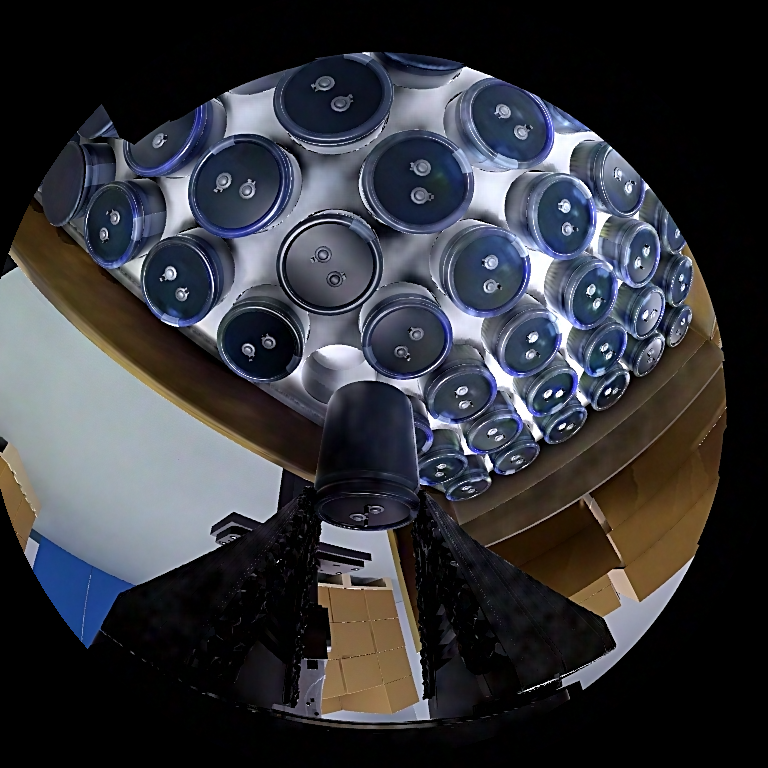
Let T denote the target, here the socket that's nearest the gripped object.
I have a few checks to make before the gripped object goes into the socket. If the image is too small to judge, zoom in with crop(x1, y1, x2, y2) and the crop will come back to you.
crop(220, 290, 520, 590)
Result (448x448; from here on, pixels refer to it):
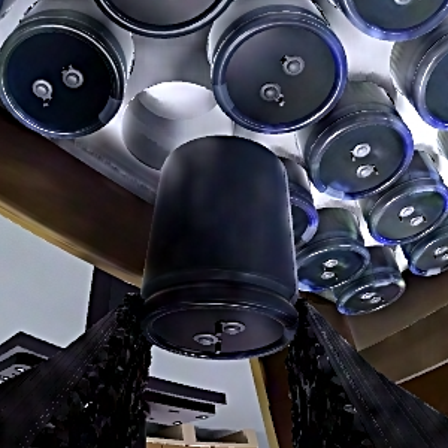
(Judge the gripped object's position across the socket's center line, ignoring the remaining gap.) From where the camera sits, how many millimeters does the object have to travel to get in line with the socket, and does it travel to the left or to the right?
14.7 mm, to the left
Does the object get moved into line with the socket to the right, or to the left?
left
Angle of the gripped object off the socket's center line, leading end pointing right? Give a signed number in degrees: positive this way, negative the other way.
5
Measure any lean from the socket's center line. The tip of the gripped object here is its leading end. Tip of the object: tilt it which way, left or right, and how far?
5° to the left
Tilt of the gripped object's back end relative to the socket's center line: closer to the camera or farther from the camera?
farther
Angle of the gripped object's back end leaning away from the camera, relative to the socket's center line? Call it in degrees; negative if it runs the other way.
3
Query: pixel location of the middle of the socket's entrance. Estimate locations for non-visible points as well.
[177, 131]
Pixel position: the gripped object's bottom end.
[223, 179]
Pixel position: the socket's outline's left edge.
[121, 132]
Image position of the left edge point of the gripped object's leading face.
[161, 177]
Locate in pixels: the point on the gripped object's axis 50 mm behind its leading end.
[218, 337]
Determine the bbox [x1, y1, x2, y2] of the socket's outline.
[121, 82, 233, 172]
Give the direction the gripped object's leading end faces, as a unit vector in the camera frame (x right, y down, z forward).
[-0.01, -0.67, 0.75]
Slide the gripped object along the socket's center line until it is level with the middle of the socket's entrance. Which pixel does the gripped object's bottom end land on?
[219, 130]
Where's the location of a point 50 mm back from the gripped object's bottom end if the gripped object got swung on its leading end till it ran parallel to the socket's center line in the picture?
[239, 332]
